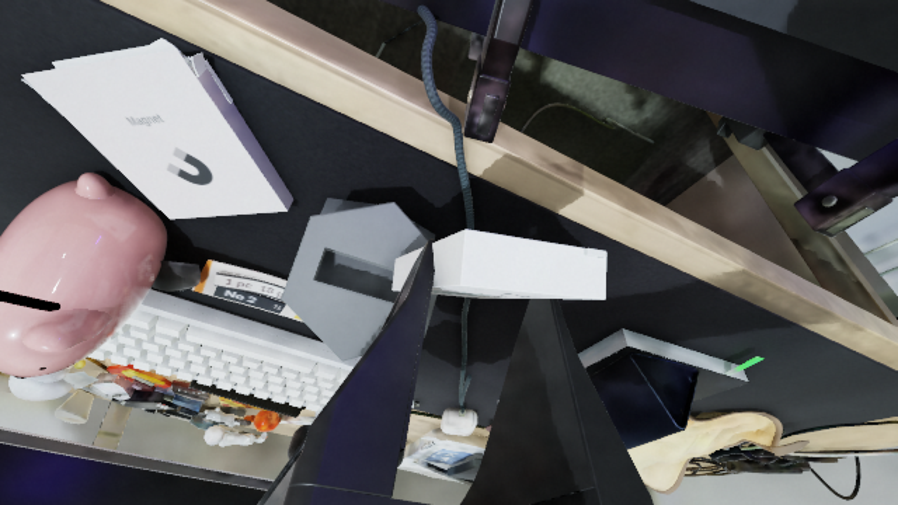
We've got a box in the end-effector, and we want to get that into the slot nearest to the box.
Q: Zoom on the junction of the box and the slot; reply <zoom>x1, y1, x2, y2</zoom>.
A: <zoom>200, 85, 620, 505</zoom>
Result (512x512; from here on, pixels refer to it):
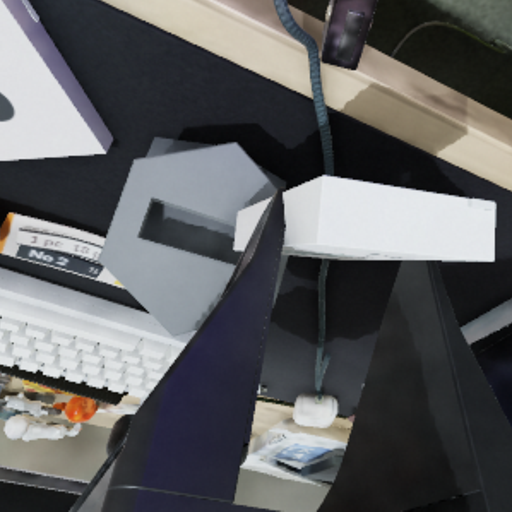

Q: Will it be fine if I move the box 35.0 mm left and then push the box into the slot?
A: Not yet. Tilt the box's rear end 4° left, pivoting on its leading end. Twist it 11° clockwise, as seen from its rear end. Then make that move, and push it straight in.

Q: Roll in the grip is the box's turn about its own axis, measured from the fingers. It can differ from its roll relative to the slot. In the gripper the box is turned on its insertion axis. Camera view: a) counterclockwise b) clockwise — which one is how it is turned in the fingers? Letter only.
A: a

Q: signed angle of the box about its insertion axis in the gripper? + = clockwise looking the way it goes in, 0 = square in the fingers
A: -12°
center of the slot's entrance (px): (206, 235)
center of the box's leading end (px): (292, 236)
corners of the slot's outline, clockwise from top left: (151, 197), (269, 234), (258, 272), (137, 237)
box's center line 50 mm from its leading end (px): (345, 229)
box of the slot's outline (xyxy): [137, 197, 269, 272]
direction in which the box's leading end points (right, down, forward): [-0.35, 0.11, 0.93]

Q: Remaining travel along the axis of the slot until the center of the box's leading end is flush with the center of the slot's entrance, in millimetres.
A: Unclear from nearly end-on: roughly 0 to 13 mm. A side view would help.
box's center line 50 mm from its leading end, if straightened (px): (334, 234)
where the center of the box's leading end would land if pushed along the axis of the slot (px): (290, 237)
